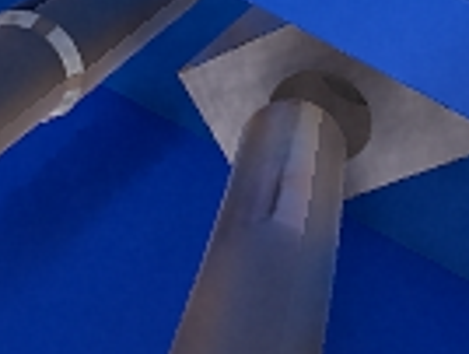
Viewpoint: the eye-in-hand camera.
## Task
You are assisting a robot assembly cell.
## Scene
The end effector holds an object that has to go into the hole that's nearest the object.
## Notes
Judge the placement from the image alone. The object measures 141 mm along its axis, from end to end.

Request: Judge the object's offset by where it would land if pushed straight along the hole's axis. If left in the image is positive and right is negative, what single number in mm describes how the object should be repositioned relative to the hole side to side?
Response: -1 mm
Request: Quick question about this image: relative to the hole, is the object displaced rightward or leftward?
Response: It's displaced leftward.
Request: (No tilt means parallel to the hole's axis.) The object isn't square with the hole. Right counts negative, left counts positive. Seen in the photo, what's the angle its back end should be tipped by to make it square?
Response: 13°
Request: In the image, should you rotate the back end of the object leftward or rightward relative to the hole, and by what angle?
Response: Leftward, 13°
